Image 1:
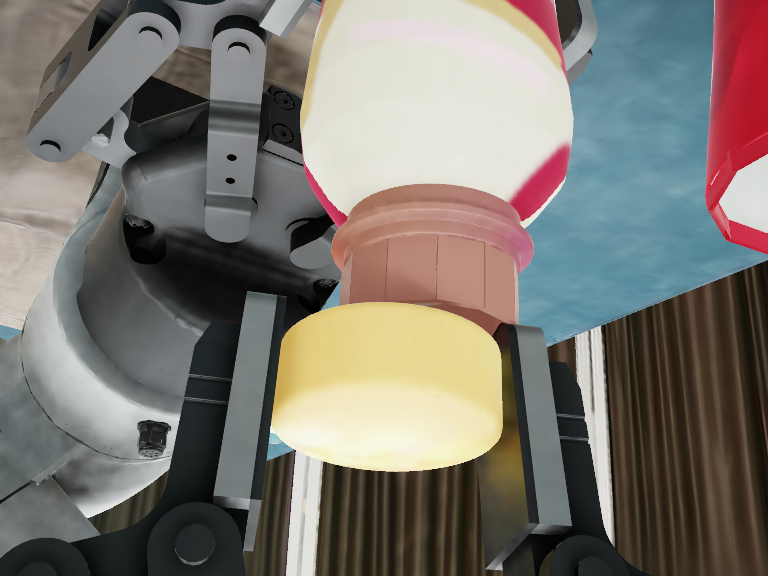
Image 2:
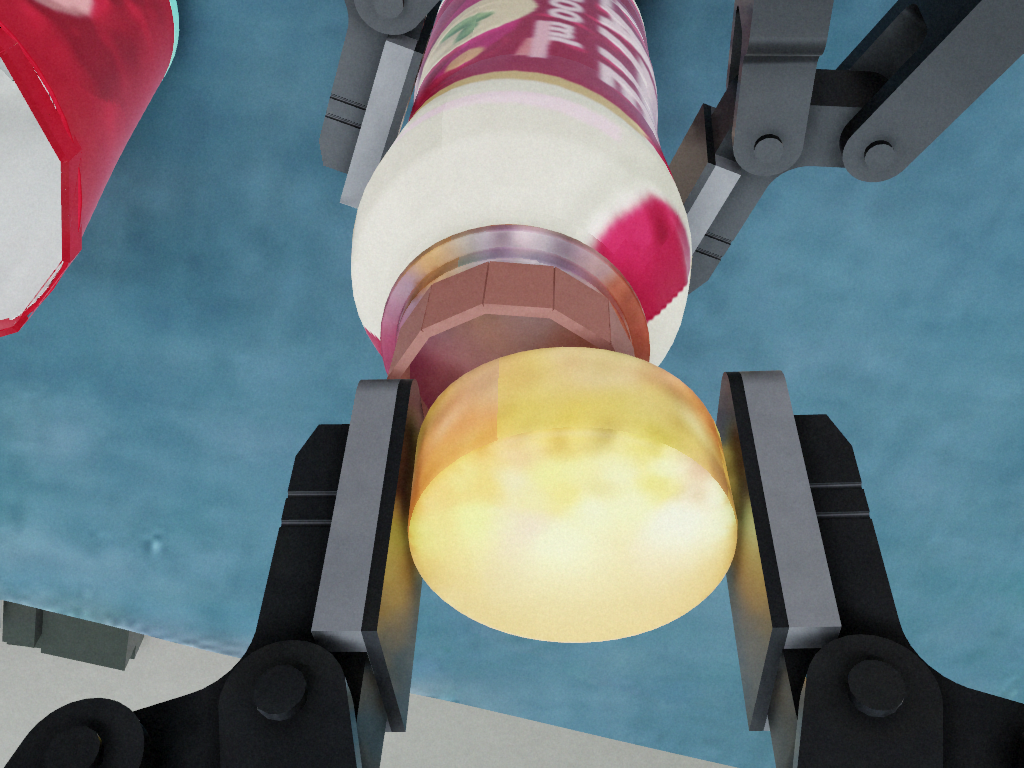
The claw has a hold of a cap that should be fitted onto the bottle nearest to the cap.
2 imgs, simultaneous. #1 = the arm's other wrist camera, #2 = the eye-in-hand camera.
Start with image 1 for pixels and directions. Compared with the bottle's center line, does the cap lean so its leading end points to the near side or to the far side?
Far side
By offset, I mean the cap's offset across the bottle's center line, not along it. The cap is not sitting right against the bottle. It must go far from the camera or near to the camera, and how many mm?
Far from the camera, by 4.8 mm.
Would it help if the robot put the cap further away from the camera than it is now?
Yes
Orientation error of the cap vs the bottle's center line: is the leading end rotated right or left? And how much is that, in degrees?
1.4° left
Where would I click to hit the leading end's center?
[391, 348]
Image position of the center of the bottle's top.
[427, 335]
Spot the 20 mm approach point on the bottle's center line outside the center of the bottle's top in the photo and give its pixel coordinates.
[423, 443]
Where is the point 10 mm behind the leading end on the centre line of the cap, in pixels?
[389, 401]
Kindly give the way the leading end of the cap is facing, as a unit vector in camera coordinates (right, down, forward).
[0.04, -0.86, 0.51]
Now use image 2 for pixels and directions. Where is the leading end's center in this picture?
[566, 455]
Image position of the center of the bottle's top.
[510, 414]
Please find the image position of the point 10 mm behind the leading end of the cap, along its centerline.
[567, 513]
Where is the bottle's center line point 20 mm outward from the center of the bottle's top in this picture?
[505, 513]
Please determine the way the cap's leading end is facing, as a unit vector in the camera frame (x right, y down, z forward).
[0.03, -0.64, 0.77]
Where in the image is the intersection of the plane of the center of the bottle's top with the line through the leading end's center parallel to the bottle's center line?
[566, 435]
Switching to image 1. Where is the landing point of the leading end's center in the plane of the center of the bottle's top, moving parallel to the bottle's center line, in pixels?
[393, 324]
